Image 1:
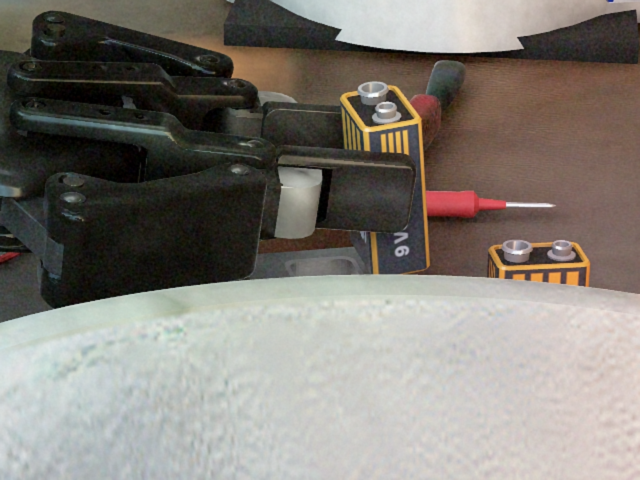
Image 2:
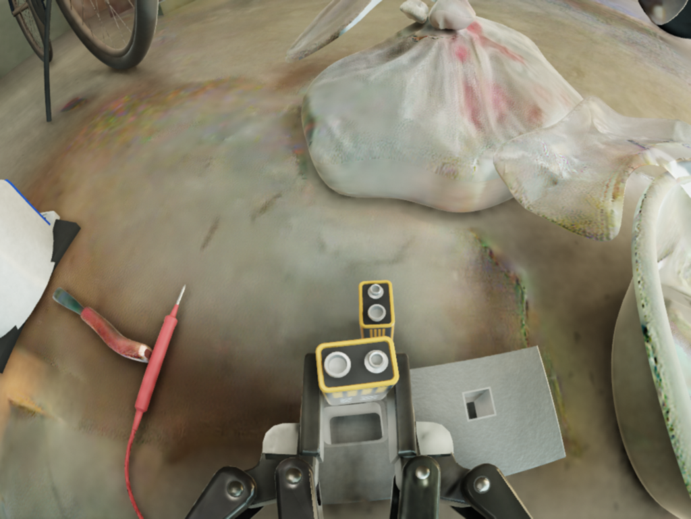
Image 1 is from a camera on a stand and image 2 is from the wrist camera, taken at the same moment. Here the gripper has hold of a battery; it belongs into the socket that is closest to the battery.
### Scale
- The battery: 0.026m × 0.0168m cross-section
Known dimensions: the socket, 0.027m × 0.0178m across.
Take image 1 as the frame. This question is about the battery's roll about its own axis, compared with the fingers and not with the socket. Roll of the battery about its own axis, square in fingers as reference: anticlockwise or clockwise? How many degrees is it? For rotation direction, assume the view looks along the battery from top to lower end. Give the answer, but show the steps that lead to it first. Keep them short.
Across its lower end, its midline runs from (360, 260) to (419, 248)
Square in the fingers, that would run from (360, 258) to (419, 250)
So it's rolled about 7° anticlockwise
So: 7° anticlockwise
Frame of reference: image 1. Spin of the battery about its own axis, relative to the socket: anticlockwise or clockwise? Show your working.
Across its lower end, its midline runs from (360, 260) to (419, 248)
Matched to the socket, that would run from (360, 259) to (419, 249)
So it's rolled about 2° anticlockwise
So: Anticlockwise
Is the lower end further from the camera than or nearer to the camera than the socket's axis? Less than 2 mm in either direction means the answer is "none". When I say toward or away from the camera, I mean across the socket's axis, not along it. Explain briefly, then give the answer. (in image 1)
Lower end at (390, 254), socket at (329, 279)
Gap along the axis ≈ 7.5 mm
Pushed straight in, it lands at (389, 279)
Its miss has a component of 1.6 px further from the camera
Scale that way ≈ 1.44 px/mm
Offset = 1.6 / 1.44 = 1.1 mm
So: none
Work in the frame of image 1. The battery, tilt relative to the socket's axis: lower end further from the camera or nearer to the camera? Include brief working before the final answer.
If it were straight, the battery would be seen about 67° from end-on
It's seen about 62° from end-on
Its top leans 67 - 62 = 5° nearer to the camera, so its lower end points further from the camera
So: Further
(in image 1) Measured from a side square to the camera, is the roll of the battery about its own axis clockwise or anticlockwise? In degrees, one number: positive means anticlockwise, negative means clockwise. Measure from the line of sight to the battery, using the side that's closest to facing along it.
15
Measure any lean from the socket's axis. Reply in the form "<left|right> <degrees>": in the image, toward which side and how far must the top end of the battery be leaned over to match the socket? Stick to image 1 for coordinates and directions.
right 5
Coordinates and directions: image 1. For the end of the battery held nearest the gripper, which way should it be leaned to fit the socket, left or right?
right
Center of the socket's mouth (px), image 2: (352, 423)
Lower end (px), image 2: (354, 384)
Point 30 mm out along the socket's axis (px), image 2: (346, 412)
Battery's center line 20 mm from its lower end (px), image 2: (355, 377)
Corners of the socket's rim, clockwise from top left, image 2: (321, 407), (379, 401), (384, 439), (323, 444)
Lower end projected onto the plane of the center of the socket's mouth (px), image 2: (355, 388)
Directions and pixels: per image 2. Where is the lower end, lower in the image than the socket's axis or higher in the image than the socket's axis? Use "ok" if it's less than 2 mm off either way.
Higher
